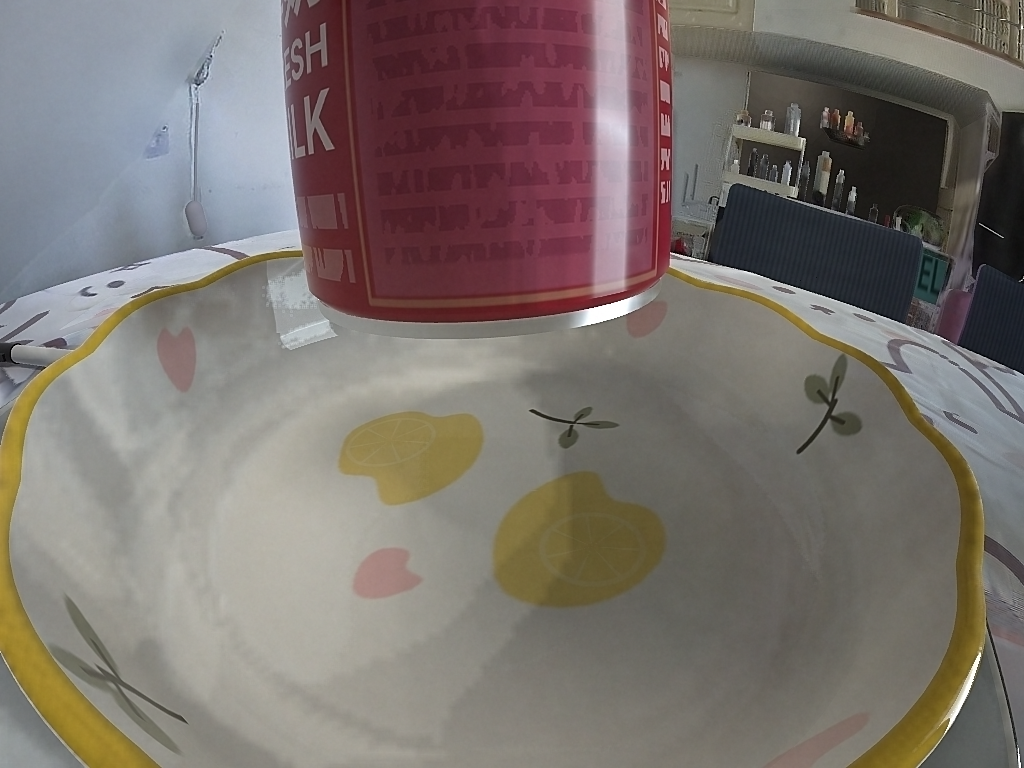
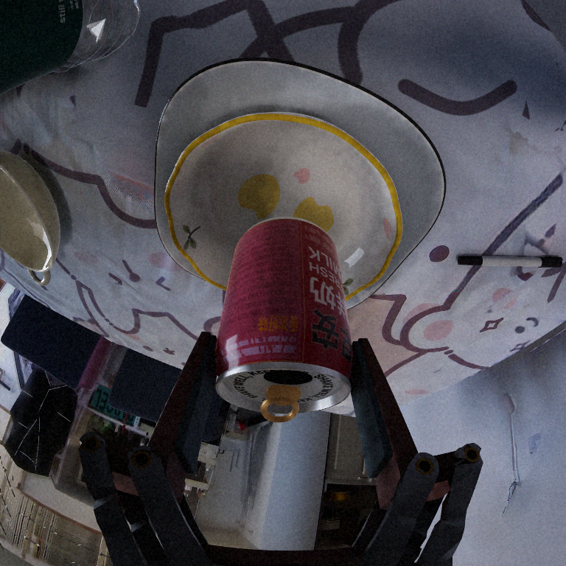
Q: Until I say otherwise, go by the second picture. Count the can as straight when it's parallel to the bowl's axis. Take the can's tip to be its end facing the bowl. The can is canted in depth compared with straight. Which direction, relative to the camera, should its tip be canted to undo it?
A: Toward the camera

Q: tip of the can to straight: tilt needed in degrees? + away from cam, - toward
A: -3°

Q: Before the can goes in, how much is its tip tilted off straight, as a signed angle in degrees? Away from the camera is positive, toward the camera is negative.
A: +3°

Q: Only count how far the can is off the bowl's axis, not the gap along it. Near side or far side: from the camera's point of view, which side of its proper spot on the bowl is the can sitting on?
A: Far side

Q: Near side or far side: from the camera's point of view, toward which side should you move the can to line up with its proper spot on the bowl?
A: Near side

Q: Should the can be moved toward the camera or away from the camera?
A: toward the camera

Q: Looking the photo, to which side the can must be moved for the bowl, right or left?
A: Left

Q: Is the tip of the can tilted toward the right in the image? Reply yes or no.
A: no
